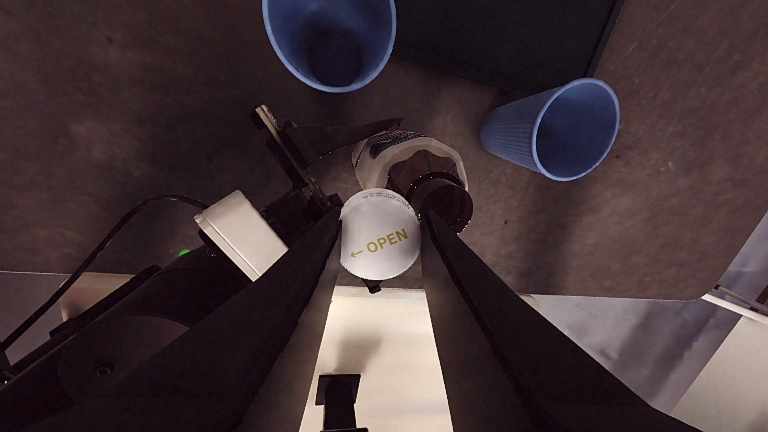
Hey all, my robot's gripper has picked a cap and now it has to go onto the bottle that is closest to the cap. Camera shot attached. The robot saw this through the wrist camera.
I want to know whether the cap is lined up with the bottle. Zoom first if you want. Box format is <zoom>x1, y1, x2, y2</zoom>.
<zoom>220, 50, 550, 380</zoom>
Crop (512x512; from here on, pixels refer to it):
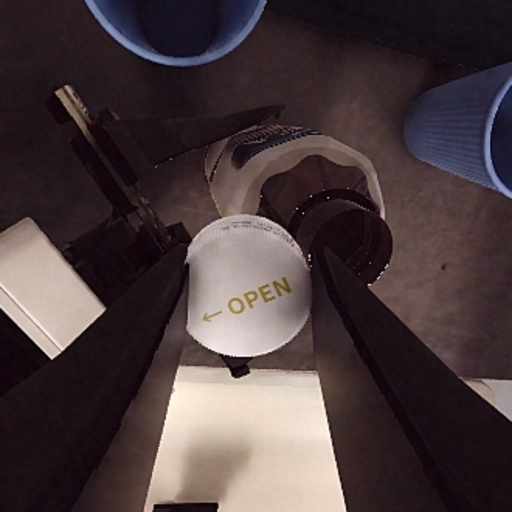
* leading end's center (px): (243, 272)
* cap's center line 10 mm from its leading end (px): (244, 290)
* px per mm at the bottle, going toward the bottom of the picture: 3.5
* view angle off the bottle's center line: 31°
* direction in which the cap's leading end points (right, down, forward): [-0.03, -0.36, 0.93]
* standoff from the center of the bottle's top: 6.0 mm
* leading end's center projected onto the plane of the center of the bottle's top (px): (240, 264)
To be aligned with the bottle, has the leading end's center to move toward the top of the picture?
yes
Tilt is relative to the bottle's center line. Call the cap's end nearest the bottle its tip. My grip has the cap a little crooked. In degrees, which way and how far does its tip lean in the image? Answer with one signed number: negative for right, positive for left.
-8°
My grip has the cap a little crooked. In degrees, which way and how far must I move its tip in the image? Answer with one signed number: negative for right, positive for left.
8°
